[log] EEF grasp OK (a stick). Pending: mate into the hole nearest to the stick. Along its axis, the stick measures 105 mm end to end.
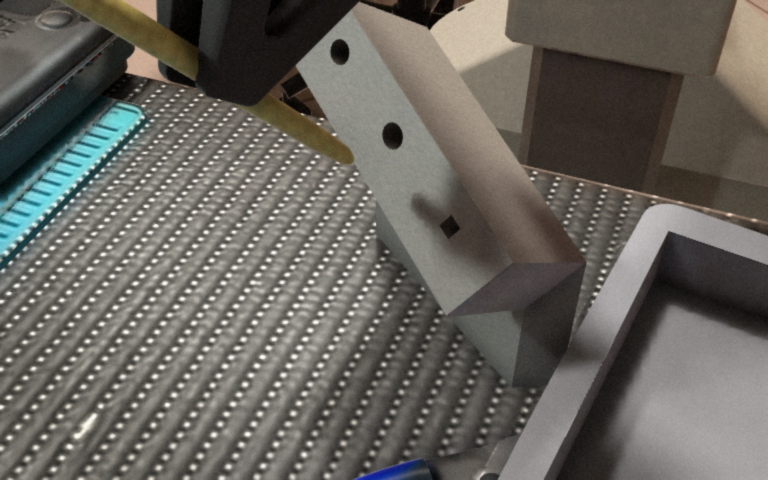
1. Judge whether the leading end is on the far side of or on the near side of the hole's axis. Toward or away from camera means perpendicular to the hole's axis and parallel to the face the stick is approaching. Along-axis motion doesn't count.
near side
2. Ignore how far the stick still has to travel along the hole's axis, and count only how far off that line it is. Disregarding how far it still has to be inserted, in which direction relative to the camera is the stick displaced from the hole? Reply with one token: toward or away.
toward
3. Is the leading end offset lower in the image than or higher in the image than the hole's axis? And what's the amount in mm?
lower, 7 mm
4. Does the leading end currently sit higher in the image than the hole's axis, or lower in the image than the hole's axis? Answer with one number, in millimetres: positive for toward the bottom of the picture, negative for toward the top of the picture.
+7
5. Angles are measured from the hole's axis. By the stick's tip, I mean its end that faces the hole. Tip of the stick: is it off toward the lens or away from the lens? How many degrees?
Away from the lens, 4°
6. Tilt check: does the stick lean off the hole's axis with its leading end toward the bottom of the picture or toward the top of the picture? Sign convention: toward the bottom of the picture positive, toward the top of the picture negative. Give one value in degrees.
+13
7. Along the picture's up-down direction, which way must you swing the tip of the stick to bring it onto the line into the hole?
Upward
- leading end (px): (349, 158)
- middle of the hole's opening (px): (392, 135)
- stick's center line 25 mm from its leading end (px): (293, 124)
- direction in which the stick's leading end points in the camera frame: [0.45, 0.22, 0.86]
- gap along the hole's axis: 24 mm
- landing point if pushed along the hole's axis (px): (405, 166)
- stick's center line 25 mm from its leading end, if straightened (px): (280, 148)
